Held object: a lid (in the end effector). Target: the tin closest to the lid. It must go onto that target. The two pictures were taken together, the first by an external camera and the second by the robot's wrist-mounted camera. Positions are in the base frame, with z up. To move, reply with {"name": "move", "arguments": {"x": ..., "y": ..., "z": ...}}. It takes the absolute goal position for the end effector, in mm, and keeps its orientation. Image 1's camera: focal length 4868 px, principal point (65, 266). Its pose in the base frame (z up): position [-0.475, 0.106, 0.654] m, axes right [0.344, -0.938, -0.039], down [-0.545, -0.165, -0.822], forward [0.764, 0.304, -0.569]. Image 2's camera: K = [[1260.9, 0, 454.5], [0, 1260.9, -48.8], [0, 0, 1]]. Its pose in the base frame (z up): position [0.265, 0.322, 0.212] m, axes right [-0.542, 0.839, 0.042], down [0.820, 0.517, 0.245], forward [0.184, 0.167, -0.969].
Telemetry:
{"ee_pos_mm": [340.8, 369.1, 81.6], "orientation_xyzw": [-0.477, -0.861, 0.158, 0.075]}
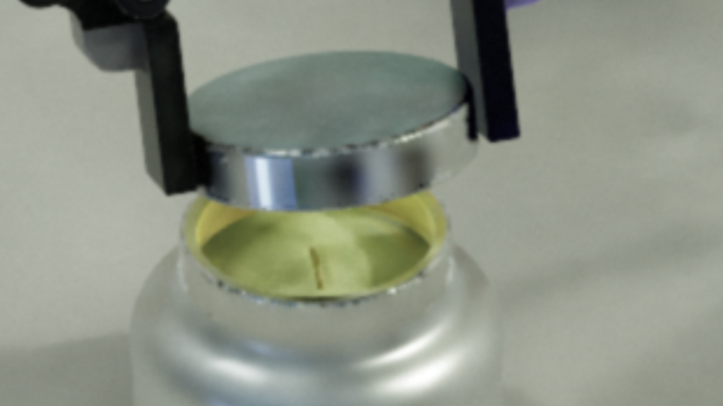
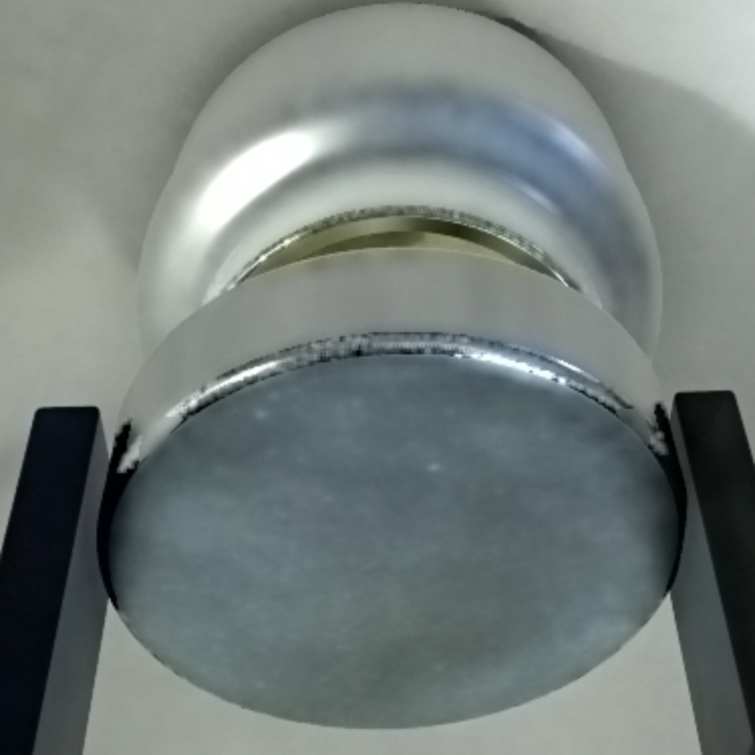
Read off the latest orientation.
[-0.477, -0.861, 0.158, 0.075]
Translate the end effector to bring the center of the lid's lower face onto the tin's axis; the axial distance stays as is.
{"name": "move", "arguments": {"x": 348.2, "y": 374.8, "z": 81.6}}
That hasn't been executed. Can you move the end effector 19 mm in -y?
{"name": "move", "arguments": {"x": 340.8, "y": 350.1, "z": 81.6}}
